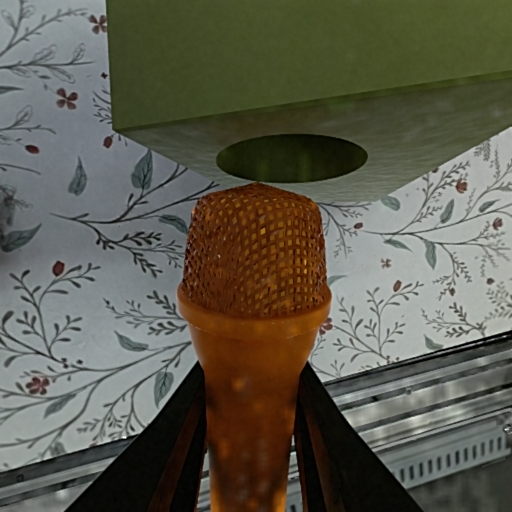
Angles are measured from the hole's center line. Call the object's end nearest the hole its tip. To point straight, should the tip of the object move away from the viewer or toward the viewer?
away
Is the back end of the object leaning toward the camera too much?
No
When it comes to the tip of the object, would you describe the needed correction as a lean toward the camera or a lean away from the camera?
Away
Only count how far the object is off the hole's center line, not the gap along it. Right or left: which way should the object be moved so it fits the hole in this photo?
right
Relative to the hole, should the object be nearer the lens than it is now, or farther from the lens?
Farther
